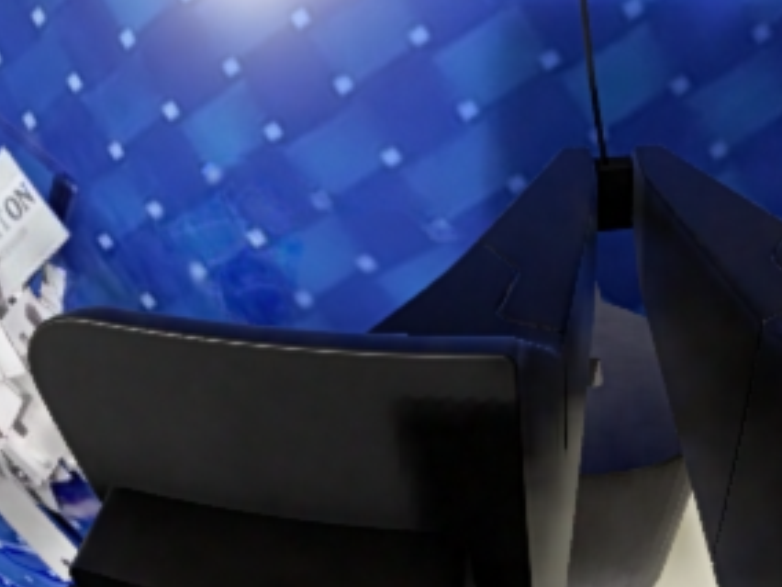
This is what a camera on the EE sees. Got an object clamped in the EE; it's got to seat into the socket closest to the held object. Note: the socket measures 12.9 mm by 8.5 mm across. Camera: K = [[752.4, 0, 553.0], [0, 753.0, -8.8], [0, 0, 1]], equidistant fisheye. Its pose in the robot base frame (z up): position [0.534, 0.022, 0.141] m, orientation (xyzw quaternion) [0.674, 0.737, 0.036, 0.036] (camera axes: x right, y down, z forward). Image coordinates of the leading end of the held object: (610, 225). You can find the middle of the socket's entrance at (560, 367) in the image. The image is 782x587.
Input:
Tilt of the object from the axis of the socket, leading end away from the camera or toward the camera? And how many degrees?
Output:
Away, 14 degrees
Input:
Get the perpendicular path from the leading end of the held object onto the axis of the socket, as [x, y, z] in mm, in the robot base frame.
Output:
[-0.2, -3.3, 0.0]
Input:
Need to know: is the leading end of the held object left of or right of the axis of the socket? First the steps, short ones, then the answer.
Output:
Leading end at (610, 225), socket at (560, 367)
Gap along the axis ≈ 26.2 mm
Pushed straight in, it lands at (581, 370)
Its miss has a component of 20.4 px right
Scale that way ≈ 6.29 px/mm
Offset = 20.4 / 6.29 = 3.2 mm
So: Right
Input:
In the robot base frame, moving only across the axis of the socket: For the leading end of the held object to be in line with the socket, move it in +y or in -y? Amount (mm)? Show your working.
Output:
Move right ≈ -3.2 mm, along [0.06, 0.99, 0.13]
Move away from the camera ≈ -0.4 mm, along [0.01, 0.13, -0.99]
y: -3.2 × 0.99 + -0.4 × 0.13 = -3.2 mm
So: -y, 3.2 mm
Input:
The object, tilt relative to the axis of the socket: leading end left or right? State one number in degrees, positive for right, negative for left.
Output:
8
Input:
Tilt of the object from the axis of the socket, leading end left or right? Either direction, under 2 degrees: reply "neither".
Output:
Right
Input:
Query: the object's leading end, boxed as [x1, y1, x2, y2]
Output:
[585, 217, 636, 234]
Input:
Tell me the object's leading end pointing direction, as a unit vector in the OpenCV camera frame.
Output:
[0.02, 0.95, 0.32]
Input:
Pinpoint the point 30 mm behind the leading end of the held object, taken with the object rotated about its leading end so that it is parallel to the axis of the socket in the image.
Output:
(647, 26)
